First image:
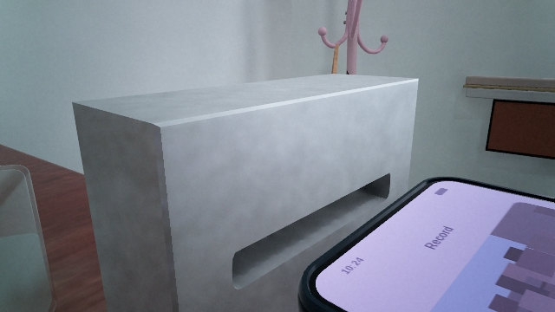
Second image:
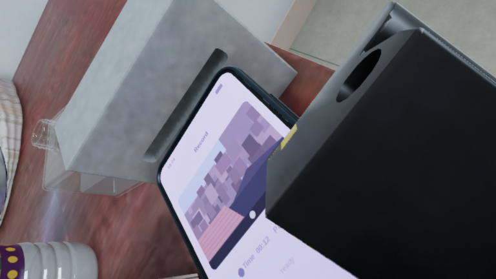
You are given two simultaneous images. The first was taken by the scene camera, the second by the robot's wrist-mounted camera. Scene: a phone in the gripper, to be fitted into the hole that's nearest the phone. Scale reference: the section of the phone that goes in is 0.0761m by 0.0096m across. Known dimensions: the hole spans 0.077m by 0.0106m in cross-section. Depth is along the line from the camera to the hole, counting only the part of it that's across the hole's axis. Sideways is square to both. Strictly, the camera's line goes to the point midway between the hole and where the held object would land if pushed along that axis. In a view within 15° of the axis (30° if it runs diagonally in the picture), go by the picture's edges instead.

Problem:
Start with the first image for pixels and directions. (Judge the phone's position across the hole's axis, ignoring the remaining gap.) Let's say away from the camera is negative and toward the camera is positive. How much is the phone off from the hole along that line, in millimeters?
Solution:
+1 mm
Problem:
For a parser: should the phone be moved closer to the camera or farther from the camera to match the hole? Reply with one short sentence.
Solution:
It should be moved farther from the camera.
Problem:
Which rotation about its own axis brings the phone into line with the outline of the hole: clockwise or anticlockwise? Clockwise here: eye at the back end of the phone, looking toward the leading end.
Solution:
clockwise
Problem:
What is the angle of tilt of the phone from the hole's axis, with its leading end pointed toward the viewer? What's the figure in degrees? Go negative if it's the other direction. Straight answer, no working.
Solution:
-2
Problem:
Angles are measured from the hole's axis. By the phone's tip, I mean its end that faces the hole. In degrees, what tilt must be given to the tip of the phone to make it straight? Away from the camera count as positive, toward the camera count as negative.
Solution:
-2°
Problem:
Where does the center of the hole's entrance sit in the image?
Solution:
[329, 219]
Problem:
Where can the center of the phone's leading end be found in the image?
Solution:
[372, 227]
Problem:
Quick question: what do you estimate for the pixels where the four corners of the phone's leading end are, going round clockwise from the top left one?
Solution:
[292, 270], [425, 175], [423, 200], [295, 304]
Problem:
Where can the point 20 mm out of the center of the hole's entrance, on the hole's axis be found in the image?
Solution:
[390, 242]
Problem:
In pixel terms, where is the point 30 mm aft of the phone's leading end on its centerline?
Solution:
[490, 270]
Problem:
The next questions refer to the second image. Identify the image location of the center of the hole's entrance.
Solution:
[183, 109]
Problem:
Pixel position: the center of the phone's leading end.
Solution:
[192, 121]
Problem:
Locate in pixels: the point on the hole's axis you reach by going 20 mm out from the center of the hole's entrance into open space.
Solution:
[199, 129]
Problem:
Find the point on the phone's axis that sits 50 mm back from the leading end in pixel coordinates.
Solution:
[240, 189]
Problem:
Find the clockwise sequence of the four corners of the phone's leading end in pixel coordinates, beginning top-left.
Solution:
[218, 66], [231, 72], [170, 169], [155, 167]
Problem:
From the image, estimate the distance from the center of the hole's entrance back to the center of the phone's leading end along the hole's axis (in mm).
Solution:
14 mm
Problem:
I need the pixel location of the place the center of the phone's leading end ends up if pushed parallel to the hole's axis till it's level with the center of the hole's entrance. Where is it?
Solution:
[181, 107]
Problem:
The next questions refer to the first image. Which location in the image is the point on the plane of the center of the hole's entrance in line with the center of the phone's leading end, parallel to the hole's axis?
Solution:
[330, 212]
